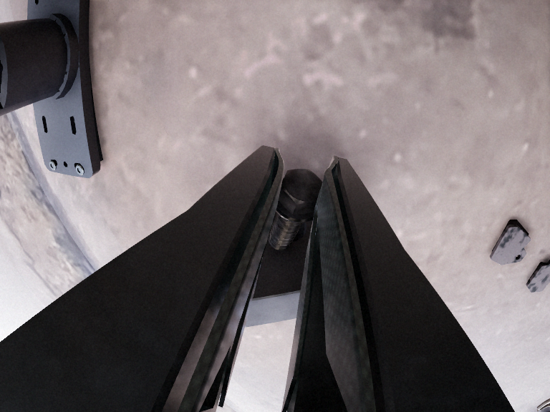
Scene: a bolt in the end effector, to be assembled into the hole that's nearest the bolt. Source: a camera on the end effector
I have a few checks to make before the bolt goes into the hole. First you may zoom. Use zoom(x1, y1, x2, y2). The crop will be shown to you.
zoom(230, 170, 380, 320)
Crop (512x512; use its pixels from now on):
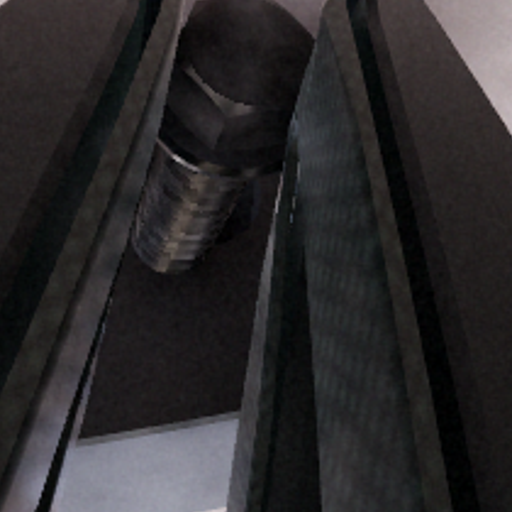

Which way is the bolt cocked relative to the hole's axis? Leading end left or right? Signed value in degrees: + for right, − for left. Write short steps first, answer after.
Leading end at (171, 236)
30 mm back along its center line: (238, 79)
If it were straight, that would be at (170, 19)
The difference has a component of 67.9 px right
At about 12.84 px/mm, that's 67.9 / 12.84 = 5.3 mm
Its back end leans asin(5.3 / 30) = 10° that way, so its leading end points left
Final answer: -10

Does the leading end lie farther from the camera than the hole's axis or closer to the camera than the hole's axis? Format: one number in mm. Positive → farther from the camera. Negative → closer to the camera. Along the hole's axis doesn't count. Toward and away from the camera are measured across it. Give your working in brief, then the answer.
Leading end at (171, 236), hole at (197, 193)
Gap along the axis ≈ 1.7 mm
Pushed straight in, it lands at (171, 246)
Its miss has a component of 52.6 px closer to the camera
Scale that way ≈ 7.67 px/mm
Offset = 52.6 / 7.67 = 6.9 mm
Final answer: -6.9

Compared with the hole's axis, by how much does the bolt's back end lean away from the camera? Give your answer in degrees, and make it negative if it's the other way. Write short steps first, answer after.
Leading end at (171, 236)
30 mm back along its center line: (238, 79)
If it were straight, that would be at (170, 19)
The difference has a component of 49.6 px closer to the camera
At about 9.02 px/mm, that's 49.6 / 9.02 = 5.5 mm
Its back end leans asin(5.5 / 30) = 11° that way, so its leading end points farther from the camera
Final answer: -11

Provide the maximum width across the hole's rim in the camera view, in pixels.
129

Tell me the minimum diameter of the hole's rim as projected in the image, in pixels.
102

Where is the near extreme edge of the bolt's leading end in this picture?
(169, 275)

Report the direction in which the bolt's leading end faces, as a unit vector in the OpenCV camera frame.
[-0.15, 0.50, 0.85]
